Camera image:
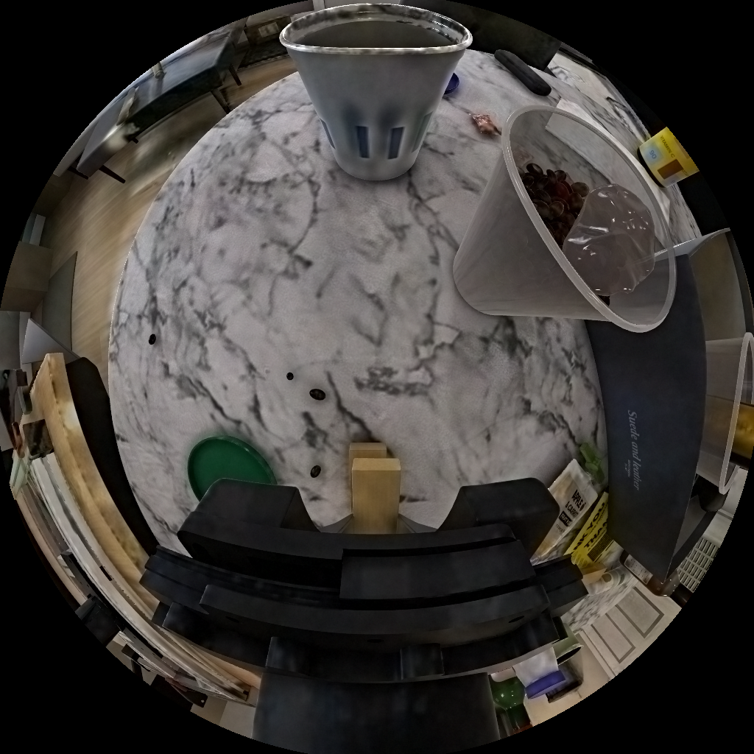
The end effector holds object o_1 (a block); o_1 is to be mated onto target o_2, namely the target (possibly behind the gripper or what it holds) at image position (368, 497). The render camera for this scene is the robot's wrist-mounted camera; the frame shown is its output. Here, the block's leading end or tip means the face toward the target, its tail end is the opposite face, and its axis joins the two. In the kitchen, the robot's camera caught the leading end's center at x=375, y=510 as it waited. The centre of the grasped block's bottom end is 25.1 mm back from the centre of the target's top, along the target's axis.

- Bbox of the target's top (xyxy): [348, 449, 387, 536]
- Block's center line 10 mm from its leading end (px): x=375, y=520
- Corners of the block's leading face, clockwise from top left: x=353, y=457, x=398, y=457, x=393, y=551, x=356, y=551
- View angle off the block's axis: 37.2 deg
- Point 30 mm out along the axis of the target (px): x=368, y=522
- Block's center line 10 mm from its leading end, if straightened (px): x=376, y=520
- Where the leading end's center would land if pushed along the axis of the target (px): x=375, y=491
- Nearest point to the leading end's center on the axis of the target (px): x=368, y=517
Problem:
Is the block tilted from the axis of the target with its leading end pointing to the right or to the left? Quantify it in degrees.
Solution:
0.9 deg right
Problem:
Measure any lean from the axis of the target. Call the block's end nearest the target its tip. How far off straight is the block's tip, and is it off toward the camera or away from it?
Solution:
2.9°, toward the camera
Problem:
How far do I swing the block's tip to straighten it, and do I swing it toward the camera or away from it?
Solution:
2.9°, away from the camera
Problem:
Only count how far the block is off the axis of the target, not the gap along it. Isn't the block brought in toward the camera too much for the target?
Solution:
Yes
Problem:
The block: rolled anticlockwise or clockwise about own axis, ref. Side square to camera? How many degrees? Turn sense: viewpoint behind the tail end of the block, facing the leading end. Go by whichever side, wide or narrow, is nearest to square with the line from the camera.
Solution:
0.5 deg clockwise
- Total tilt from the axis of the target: 3.1 deg
